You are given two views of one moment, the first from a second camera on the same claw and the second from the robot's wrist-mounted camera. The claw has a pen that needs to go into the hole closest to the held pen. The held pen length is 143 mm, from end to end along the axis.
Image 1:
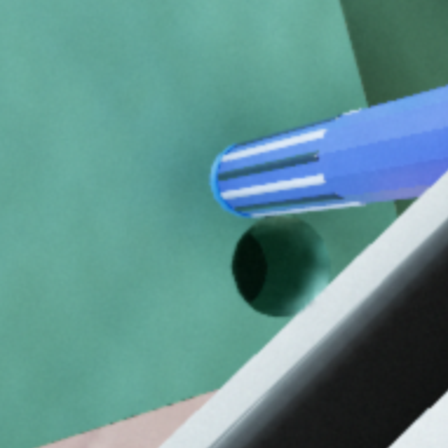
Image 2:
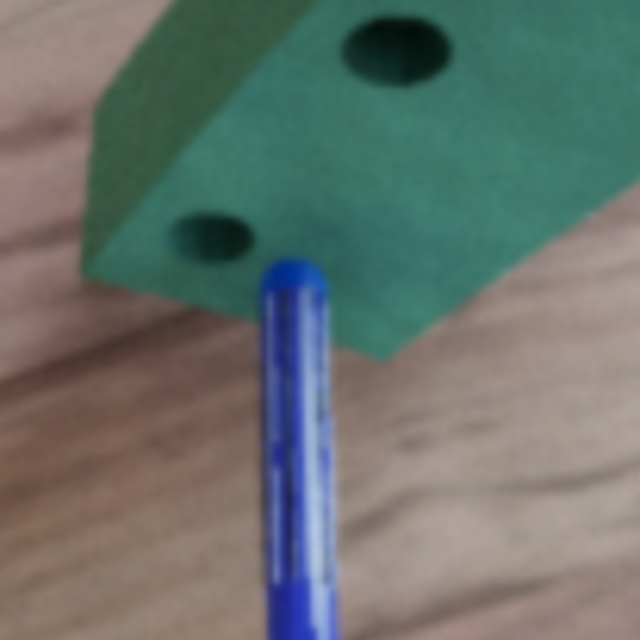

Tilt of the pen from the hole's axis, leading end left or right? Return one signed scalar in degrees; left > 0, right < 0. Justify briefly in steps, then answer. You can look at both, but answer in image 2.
Leading end at [291, 271]
30 mm back along its center line: [298, 526]
If it were straight, that would be at [290, 531]
The difference has a component of 7.7 px right
At about 10.58 px/mm, that's 7.7 / 10.58 = 0.7 mm
Its tail end leans asin(0.7 / 30) = 1° that way, so its leading end points left
Answer: 1
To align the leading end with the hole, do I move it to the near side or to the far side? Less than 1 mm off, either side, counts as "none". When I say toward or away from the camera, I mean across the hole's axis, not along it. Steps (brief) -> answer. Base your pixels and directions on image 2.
Image 2: leading end at [291, 271], hole at [208, 239]
Image 1: leading end at [243, 180], hole at [281, 266]
Let g be the gap along the axis, d the offset away from image 2's camera, and s the offset to the right in image 2
s ≈ 8.5 mm
In image 2 it looks 3.2 mm out along the axis: 0.82 g + 0.58 d - 0.02 s = 3.2
In image 1 it looks -7.8 mm across the axis (down is positive): -0.67 d - 0.74 s = -7.8
Solving: g = 2.5 mm, d = 2.3 mm
Answer: near side
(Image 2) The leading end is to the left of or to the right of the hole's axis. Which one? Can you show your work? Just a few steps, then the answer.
Leading end at [291, 271], hole at [208, 239]
Gap along the axis ≈ 2.6 mm
Pushed straight in, it lands at [291, 252]
Its miss has a component of 83.4 px right
Scale that way ≈ 9.78 px/mm
Offset = 83.4 / 9.78 = 8.5 mm
Answer: right
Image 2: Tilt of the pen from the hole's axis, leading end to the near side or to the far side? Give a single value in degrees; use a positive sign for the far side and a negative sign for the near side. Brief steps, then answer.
If it were straight, the pen would be seen about 56° from end-on
It's seen about 54° from end-on
Its tail end leans 56 - 54 = 2° to the near side, so its leading end points to the far side
Answer: 2
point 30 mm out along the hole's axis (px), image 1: [395, 262]
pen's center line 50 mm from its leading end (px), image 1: [421, 145]
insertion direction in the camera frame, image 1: [-0.40, 0.05, 0.92]
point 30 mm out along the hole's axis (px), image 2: [200, 497]
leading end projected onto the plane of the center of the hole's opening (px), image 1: [236, 181]
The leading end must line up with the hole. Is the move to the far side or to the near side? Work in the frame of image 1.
far side
